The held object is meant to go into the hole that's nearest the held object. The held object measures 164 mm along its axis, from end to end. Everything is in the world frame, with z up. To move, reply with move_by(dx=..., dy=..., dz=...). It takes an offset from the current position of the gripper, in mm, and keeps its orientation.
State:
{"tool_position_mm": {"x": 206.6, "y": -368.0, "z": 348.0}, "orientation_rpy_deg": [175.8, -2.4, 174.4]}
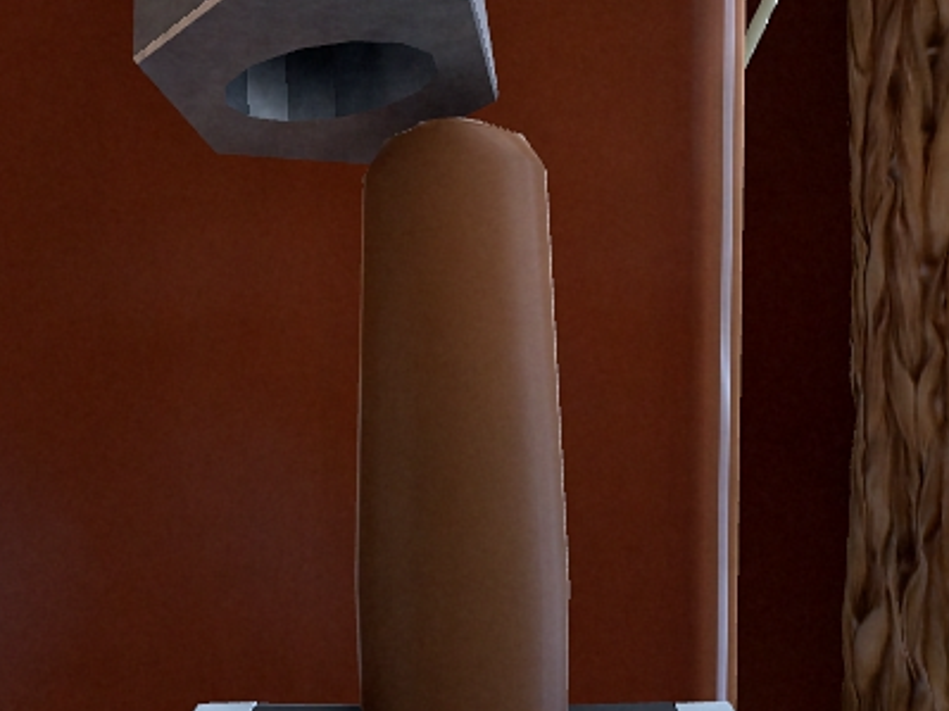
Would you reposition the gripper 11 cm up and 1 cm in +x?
move_by(dx=10.0, dy=0.0, dz=110.0)
